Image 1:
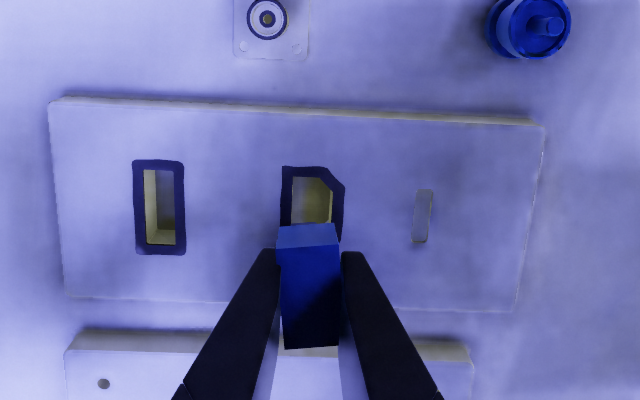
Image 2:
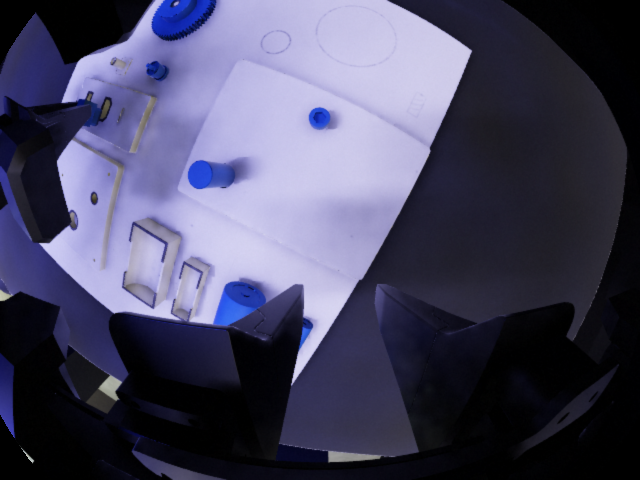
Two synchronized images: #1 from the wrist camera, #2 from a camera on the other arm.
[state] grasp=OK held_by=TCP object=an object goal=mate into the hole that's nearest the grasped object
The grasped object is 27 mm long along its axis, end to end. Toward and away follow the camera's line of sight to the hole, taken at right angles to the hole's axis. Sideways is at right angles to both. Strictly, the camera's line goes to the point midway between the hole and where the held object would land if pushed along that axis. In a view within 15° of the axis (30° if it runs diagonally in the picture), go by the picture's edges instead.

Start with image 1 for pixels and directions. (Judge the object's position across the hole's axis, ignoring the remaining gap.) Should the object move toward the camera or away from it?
toward

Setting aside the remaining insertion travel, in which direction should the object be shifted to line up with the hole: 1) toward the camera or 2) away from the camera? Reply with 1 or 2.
1

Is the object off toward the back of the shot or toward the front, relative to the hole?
Toward the back

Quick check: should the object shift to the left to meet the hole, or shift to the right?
It should shift to the right.

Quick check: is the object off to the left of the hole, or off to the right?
It's off to the left.

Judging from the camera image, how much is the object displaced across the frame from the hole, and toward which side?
1 mm toward the left

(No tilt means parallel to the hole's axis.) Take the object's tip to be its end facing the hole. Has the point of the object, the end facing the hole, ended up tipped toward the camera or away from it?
Away from it

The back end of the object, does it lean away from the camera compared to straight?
No
